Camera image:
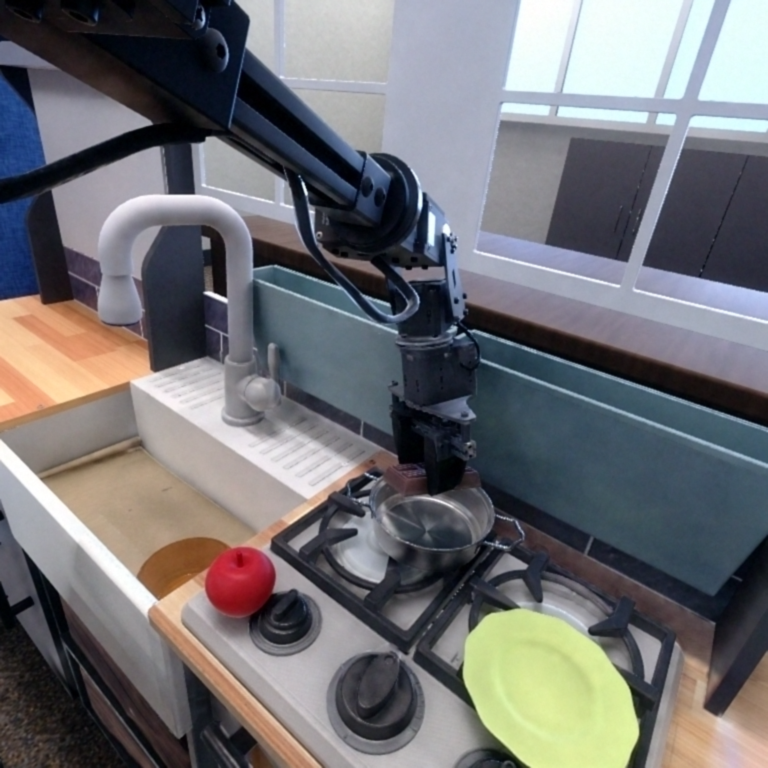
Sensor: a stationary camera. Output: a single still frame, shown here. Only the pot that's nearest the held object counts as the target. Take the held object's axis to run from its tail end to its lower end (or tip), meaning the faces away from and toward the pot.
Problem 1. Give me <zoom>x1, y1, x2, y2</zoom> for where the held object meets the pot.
<zoom>300, 370, 580, 650</zoom>
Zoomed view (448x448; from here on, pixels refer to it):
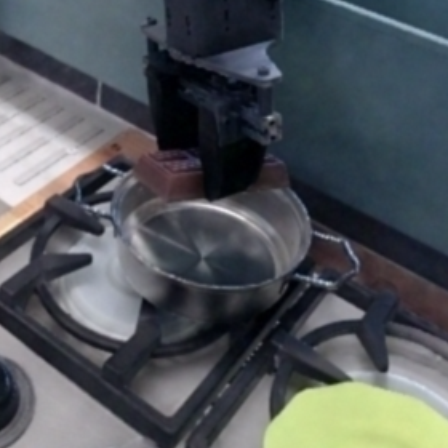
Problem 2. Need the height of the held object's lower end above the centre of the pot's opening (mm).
26.9
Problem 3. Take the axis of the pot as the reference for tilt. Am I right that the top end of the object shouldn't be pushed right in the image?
No
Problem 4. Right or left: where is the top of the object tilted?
left
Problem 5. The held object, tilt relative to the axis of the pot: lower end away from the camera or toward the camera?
toward
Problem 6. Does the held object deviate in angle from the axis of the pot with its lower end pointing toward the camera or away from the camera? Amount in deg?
16.3 degrees toward
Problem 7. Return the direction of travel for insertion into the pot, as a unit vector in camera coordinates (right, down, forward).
[-0.10, 0.88, 0.46]
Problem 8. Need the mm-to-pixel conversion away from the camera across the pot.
1.3
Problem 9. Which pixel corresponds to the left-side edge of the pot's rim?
(115, 192)
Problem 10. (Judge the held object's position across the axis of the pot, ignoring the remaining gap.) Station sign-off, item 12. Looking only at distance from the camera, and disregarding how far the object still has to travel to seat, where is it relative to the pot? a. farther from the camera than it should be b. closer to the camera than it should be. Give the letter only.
b
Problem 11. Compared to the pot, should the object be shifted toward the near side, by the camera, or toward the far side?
Toward the far side, 10.0 mm.
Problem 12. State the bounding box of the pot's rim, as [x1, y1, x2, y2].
[113, 152, 307, 287]
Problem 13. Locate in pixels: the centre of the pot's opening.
(210, 212)
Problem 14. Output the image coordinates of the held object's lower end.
(211, 180)
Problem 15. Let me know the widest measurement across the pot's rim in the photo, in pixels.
198
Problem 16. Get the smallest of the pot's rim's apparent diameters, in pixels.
130
